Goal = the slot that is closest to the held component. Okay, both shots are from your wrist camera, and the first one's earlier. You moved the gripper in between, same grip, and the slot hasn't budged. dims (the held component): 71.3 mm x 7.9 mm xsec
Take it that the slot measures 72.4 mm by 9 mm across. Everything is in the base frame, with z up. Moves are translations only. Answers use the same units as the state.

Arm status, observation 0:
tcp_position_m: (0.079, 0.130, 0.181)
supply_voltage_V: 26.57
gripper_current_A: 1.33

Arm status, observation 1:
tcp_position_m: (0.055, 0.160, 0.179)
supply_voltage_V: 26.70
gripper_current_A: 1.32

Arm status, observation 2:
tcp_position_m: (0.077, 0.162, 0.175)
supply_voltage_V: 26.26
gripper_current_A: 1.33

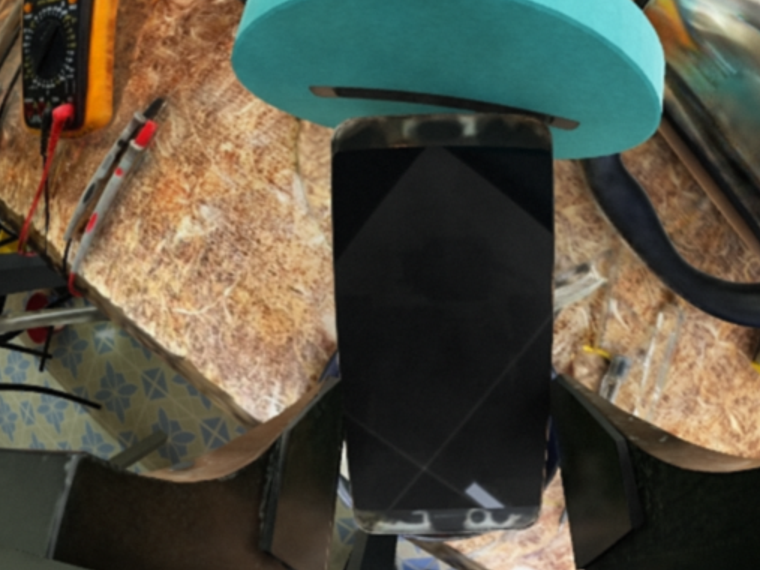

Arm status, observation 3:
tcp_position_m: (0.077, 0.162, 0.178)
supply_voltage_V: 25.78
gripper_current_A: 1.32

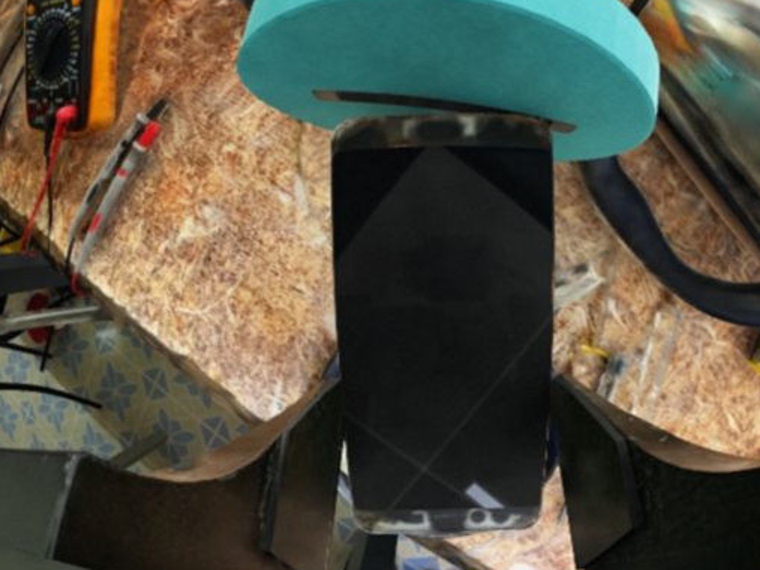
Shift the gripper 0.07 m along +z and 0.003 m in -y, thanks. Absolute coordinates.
(0.077, 0.159, 0.248)
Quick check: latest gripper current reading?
1.32 A
